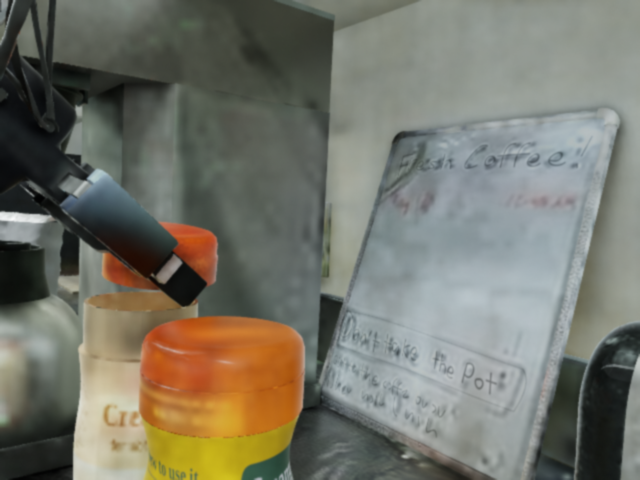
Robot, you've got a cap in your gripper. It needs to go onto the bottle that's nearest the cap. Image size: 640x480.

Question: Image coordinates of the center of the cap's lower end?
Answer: [160, 276]
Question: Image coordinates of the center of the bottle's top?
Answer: [142, 300]
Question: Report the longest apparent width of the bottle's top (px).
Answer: 112
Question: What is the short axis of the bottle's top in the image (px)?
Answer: 20
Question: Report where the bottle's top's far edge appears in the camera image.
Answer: [143, 291]
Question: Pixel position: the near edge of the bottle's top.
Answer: [141, 311]
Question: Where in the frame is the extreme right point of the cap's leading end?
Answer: [215, 278]
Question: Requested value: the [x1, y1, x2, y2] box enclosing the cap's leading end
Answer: [101, 263, 215, 291]
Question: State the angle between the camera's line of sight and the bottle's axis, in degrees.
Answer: 79.5
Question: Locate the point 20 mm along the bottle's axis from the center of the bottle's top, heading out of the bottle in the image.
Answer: [143, 269]
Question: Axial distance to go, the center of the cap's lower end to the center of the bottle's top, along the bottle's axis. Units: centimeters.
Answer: 1.24 cm
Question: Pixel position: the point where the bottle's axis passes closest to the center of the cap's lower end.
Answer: [143, 281]
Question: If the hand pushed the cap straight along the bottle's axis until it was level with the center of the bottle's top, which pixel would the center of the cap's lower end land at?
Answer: [159, 293]
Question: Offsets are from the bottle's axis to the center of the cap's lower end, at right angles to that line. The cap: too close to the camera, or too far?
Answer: Too far
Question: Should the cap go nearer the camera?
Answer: Yes
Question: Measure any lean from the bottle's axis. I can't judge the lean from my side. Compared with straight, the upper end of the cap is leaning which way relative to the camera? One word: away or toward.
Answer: toward
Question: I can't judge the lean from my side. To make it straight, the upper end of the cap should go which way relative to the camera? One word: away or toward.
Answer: away
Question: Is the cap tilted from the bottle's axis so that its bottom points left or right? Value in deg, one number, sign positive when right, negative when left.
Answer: -2.3
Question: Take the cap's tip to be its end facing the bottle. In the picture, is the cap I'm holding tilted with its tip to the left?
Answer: Yes
